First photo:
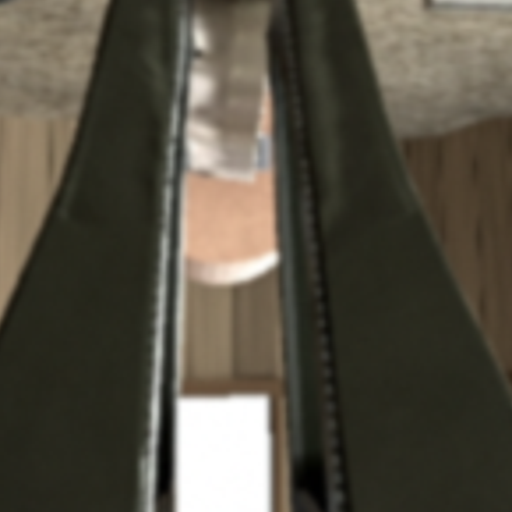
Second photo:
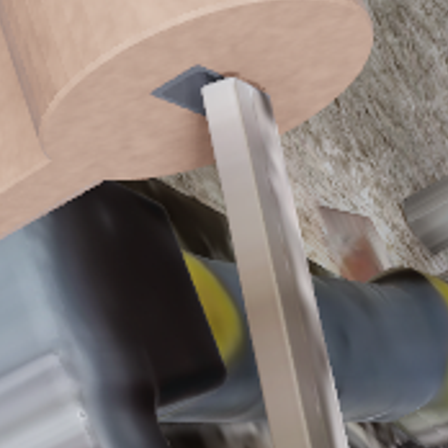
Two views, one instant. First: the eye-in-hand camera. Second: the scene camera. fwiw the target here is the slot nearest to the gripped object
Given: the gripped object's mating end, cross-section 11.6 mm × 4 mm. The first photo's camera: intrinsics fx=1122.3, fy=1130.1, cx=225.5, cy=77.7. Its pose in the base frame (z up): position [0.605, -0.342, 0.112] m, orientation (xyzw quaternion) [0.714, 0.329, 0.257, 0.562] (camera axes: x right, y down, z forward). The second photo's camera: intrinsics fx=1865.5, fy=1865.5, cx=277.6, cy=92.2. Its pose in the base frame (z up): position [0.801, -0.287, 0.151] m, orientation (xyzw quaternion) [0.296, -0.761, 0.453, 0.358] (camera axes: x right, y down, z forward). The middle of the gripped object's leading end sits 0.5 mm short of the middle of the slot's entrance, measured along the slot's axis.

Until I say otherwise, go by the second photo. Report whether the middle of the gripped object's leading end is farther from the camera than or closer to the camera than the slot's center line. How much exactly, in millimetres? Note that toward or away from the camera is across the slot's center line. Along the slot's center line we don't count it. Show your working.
Leading end at (235, 87), slot at (210, 94)
Gap along the axis ≈ 0.5 mm
Pushed straight in, it lands at (233, 82)
Its miss has a component of 3.0 px closer to the camera
Scale that way ≈ 3.85 px/mm
Offset = 3.0 / 3.85 = 0.8 mm
Answer: 0.8 mm closer
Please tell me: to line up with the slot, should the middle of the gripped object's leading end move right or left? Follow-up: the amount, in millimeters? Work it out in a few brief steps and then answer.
Leading end at (235, 87), slot at (210, 94)
Gap along the axis ≈ 0.5 mm
Pushed straight in, it lands at (233, 82)
Its miss has a component of 25.6 px right
Scale that way ≈ 9.35 px/mm
Offset = 25.6 / 9.35 = 2.7 mm
Answer: 2.7 mm left
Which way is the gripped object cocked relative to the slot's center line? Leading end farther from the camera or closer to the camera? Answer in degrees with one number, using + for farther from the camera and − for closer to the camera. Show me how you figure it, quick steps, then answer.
If it were straight, the gripped object would be seen about 66° from end-on
It's seen about 71° from end-on
Its back end leans 71 - 66 = 5° farther from the camera, so its leading end points closer to the camera
Answer: -5
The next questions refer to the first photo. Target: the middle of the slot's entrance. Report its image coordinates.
(225, 152)
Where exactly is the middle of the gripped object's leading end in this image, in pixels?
(223, 168)
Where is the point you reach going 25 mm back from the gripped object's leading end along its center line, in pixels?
(224, 114)
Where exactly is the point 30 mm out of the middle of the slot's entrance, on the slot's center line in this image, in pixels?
(230, 116)
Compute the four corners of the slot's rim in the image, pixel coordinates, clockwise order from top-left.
(187, 136), (262, 137), (262, 167), (187, 167)
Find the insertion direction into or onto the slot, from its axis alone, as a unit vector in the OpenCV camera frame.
[-0.02, 0.24, 0.97]
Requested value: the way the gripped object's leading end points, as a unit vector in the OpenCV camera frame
[-0.01, 0.40, 0.92]
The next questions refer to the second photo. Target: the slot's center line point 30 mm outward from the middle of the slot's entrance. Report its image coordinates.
(306, 348)
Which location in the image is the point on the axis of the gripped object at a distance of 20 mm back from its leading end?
(273, 265)
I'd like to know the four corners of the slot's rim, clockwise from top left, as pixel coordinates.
(159, 94), (199, 69), (259, 95), (221, 118)
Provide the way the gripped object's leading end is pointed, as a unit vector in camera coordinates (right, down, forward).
[-0.20, -0.92, 0.33]
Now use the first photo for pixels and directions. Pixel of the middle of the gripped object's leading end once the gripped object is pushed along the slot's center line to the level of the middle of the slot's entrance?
(223, 168)
